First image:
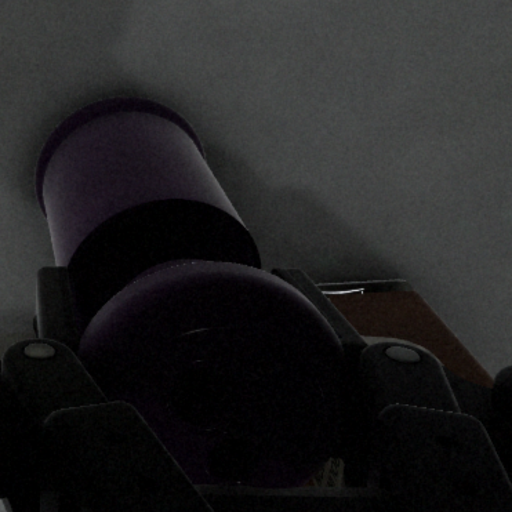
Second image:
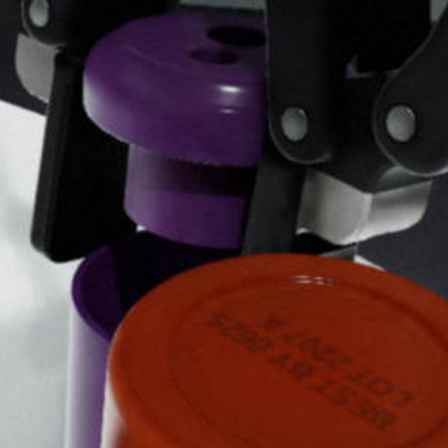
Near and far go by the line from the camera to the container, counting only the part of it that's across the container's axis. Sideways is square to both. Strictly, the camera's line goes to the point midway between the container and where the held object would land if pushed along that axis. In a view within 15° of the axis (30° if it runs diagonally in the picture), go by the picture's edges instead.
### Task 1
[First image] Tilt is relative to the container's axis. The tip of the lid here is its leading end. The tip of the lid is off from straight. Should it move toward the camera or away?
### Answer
toward
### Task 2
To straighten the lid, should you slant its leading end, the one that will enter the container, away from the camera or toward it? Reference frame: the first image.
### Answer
toward
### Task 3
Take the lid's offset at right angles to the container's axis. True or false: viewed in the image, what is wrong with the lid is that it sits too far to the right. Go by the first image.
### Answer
True
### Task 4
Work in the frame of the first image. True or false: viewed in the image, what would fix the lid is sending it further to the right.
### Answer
False
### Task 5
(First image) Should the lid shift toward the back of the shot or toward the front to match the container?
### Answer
Toward the back
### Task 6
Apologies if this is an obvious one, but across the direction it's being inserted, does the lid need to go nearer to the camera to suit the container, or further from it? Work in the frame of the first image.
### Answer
further
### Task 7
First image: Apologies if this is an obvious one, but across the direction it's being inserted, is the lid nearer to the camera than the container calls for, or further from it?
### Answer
nearer
